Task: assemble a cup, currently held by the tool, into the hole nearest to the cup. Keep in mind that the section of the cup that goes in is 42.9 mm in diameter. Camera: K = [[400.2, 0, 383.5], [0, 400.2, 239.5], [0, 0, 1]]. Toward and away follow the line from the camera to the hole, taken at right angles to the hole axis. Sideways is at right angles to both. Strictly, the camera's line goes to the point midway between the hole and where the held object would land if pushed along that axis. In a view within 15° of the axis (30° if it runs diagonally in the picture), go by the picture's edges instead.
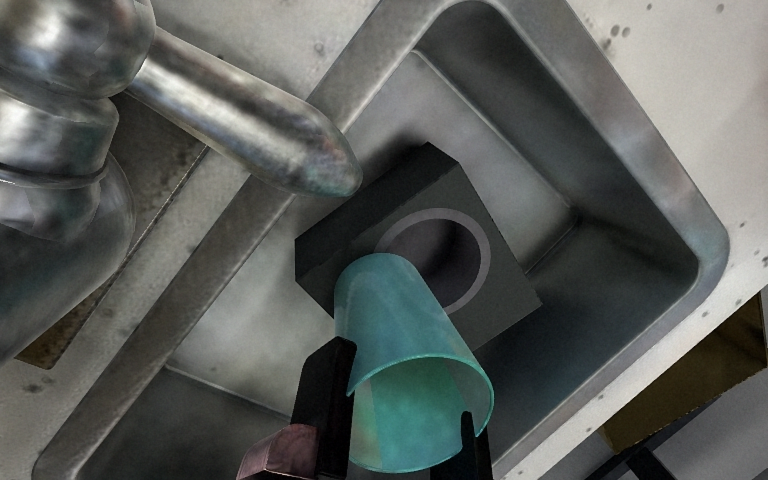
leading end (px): (378, 291)
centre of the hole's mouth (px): (431, 267)
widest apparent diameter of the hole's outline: 105 px
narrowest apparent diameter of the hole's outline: 88 px
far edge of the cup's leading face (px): (395, 321)
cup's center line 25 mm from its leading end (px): (390, 327)
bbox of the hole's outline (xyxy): [380, 218, 480, 312]
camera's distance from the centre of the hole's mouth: 17.6 cm
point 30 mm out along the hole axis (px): (456, 307)
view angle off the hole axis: 34.8 degrees
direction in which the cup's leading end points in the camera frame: [-0.19, -0.44, 0.88]
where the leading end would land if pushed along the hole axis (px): (378, 290)
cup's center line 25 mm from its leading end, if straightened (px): (391, 326)

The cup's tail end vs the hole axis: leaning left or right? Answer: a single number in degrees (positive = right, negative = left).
-1.1

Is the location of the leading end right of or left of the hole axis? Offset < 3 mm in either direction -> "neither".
left

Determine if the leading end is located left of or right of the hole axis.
left
